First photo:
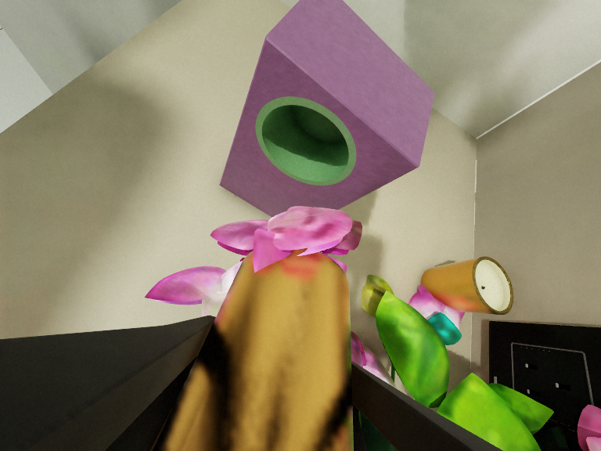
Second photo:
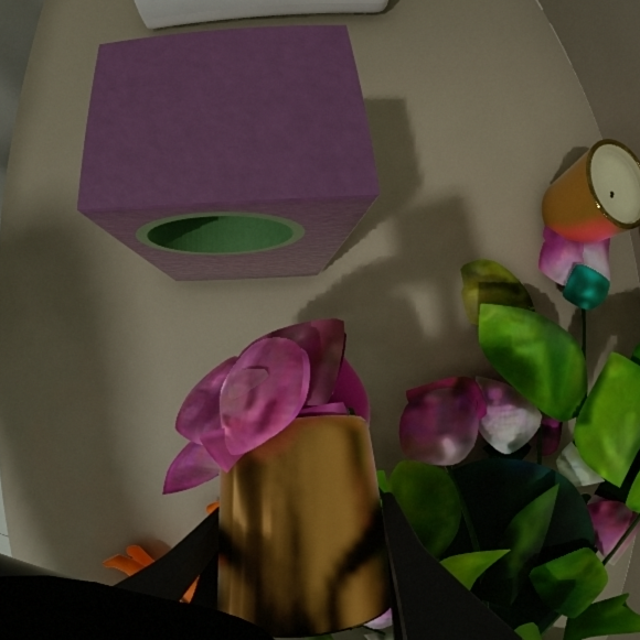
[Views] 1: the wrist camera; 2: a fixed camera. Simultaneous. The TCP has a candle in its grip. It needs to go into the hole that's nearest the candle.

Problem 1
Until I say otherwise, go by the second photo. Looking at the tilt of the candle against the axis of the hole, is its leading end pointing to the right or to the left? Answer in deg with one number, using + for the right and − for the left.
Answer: -2
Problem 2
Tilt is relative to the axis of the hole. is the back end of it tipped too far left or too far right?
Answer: right
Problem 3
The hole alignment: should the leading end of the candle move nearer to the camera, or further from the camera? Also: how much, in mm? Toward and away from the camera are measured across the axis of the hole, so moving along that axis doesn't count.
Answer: Further, 4.1 mm
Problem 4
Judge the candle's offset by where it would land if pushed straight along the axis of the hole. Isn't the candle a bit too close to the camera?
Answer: Yes
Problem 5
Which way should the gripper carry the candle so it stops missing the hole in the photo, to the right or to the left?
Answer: It should carry it to the left.
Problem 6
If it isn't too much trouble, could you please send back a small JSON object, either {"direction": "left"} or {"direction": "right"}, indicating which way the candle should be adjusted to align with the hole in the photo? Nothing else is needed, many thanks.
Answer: {"direction": "left"}
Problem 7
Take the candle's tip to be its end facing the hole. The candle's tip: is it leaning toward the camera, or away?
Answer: away
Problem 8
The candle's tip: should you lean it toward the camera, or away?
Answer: toward
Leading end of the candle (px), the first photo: (294, 275)
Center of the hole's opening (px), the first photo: (303, 149)
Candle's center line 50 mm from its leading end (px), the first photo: (263, 423)
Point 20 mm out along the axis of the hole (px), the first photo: (289, 175)
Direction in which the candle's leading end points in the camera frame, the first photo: [0.17, -0.71, 0.69]
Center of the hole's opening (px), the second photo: (220, 237)
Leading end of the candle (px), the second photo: (293, 427)
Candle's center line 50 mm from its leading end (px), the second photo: (303, 576)
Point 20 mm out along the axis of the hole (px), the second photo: (221, 294)
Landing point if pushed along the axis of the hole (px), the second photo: (286, 231)
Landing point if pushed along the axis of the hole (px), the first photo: (339, 169)
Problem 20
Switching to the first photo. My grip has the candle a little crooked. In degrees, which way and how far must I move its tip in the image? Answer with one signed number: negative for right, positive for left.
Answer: -7°
